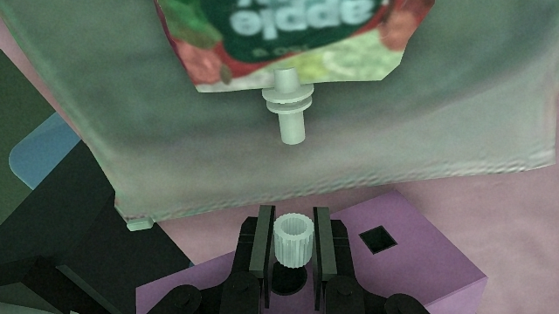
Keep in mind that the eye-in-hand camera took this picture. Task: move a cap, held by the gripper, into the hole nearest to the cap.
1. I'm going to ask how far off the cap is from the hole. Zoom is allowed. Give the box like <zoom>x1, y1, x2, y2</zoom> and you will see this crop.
<zoom>230, 190, 350, 310</zoom>
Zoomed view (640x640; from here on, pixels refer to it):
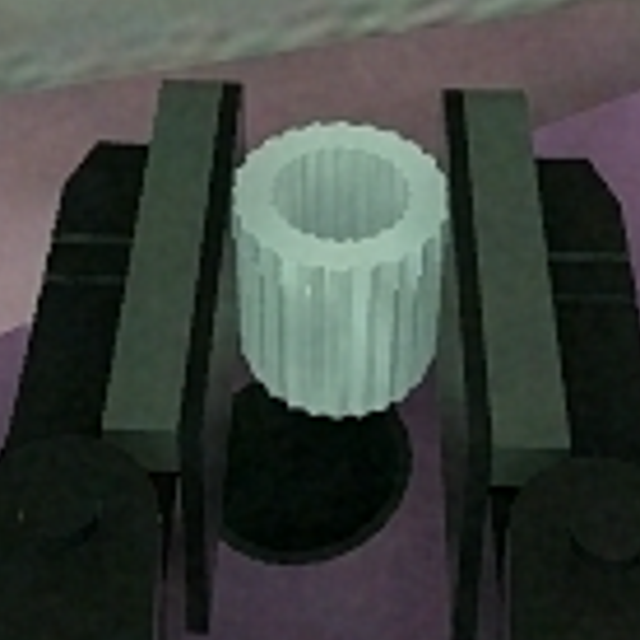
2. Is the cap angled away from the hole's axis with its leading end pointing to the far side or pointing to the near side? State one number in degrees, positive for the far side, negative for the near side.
-5
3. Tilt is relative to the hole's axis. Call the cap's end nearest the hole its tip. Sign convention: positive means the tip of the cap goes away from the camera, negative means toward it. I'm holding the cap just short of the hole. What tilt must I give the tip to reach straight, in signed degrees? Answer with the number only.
5
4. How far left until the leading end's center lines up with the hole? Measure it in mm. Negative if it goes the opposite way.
4.9
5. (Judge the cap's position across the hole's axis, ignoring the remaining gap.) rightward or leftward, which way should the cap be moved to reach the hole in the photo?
leftward
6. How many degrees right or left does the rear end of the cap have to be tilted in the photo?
8° left.
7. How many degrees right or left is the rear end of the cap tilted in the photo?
8° right.
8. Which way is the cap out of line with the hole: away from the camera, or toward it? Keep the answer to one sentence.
It is out of line toward the camera.
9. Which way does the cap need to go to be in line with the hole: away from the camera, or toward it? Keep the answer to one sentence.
It needs to go away from the camera.
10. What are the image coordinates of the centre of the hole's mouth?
[300, 462]
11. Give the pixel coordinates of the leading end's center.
[337, 353]
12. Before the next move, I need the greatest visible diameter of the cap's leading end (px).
189 px
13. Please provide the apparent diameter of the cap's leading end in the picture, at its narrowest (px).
142 px
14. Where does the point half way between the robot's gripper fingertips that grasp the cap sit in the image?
[339, 225]
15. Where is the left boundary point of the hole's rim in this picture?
[204, 482]
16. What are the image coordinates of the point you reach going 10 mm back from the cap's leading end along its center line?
[339, 262]
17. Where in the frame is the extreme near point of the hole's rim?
[316, 550]
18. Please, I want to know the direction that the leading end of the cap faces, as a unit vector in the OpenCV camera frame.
[0.01, 0.87, 0.49]
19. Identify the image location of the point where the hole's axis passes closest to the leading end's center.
[278, 355]
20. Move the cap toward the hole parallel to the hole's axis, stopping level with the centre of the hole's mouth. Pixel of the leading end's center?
[356, 460]
